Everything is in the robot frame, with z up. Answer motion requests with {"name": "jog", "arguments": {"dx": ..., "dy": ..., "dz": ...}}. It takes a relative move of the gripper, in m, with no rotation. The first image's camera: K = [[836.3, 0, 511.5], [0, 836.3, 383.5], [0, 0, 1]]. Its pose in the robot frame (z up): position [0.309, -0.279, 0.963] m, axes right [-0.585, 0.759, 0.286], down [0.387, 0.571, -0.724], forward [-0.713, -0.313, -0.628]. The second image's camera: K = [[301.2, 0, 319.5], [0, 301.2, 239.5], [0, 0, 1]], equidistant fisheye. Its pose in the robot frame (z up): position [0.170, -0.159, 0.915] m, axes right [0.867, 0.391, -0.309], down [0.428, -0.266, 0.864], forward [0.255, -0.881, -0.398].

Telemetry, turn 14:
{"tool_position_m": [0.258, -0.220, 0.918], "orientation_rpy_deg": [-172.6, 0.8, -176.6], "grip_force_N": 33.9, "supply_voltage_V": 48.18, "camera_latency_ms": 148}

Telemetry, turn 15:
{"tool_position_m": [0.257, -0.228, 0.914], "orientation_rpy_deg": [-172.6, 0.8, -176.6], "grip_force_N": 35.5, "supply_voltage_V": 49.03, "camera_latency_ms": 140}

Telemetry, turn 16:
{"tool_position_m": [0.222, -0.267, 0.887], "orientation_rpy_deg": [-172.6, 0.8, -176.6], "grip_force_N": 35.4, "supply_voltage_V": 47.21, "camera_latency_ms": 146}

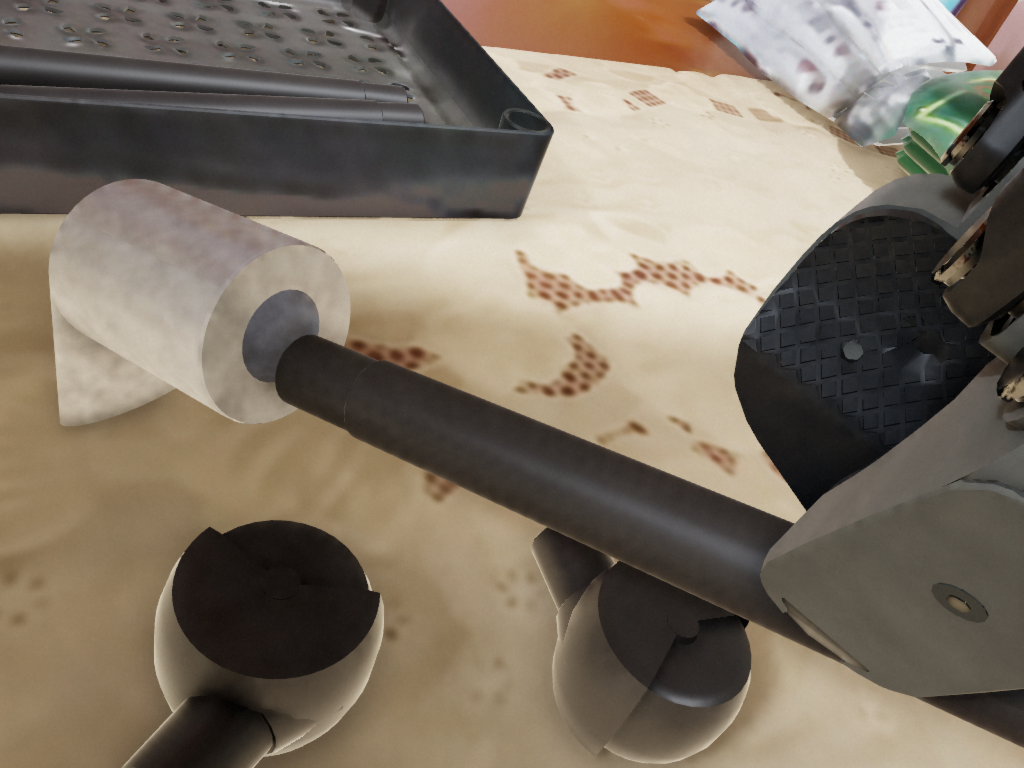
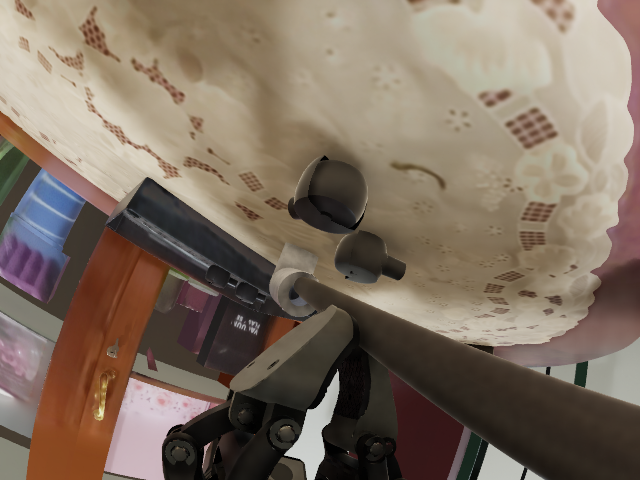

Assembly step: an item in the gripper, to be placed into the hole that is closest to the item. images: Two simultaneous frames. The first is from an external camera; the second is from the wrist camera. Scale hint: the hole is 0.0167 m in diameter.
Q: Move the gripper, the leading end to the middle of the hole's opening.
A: {"name": "jog", "arguments": {"dx": 0.002, "dy": -0.004, "dz": 0.005}}
